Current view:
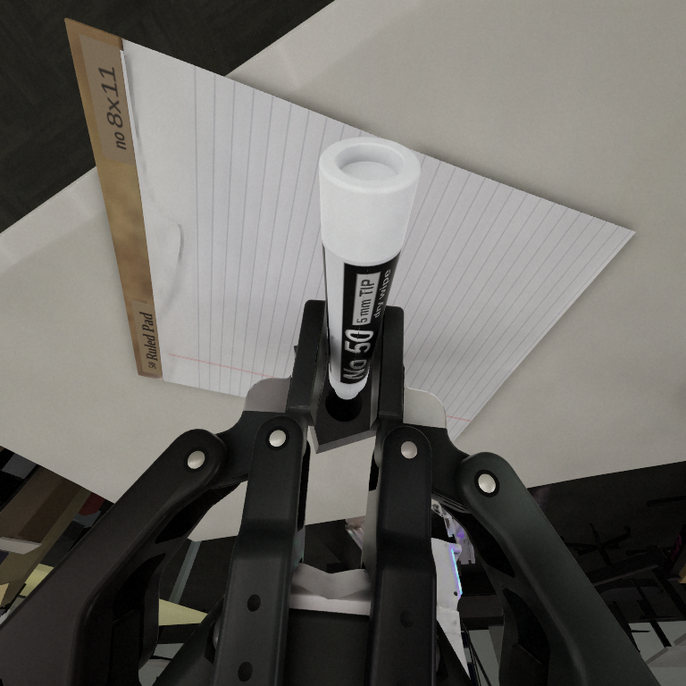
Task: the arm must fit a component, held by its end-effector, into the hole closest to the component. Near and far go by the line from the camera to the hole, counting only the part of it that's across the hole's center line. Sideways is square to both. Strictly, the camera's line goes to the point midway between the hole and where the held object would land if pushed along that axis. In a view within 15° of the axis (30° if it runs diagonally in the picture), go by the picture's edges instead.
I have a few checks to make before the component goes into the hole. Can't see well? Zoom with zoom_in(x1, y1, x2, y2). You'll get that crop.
zoom_in(280, 310, 440, 470)
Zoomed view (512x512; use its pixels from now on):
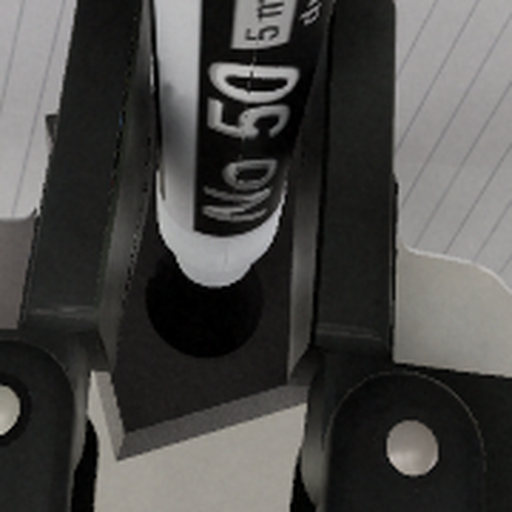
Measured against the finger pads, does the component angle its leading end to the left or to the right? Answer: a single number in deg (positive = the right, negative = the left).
0
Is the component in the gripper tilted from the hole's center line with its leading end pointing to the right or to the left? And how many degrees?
right, 6 degrees
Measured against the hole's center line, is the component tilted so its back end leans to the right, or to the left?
left
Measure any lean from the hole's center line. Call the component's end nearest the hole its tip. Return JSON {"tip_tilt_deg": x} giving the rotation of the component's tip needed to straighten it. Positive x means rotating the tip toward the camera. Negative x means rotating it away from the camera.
{"tip_tilt_deg": -2}
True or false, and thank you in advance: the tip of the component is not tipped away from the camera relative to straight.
True
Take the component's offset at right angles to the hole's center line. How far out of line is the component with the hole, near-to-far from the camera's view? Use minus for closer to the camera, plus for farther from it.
+4.5 mm
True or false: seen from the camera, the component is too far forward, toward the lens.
False
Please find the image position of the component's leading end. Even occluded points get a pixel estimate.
(214, 249)
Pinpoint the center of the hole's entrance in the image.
(204, 297)
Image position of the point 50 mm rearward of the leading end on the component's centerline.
(232, 68)
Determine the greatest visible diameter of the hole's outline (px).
120 px
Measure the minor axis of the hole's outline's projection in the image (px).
116 px
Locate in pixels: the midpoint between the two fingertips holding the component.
(233, 31)
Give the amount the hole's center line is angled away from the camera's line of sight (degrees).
16 degrees
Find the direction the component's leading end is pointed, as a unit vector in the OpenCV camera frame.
[-0.03, 0.52, 0.86]
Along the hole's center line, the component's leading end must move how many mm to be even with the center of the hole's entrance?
9.8 mm
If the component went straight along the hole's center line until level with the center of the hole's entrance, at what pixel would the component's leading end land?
(206, 268)
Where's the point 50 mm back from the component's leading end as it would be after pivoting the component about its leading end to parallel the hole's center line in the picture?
(275, 100)
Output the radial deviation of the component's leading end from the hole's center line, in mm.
4.8 mm
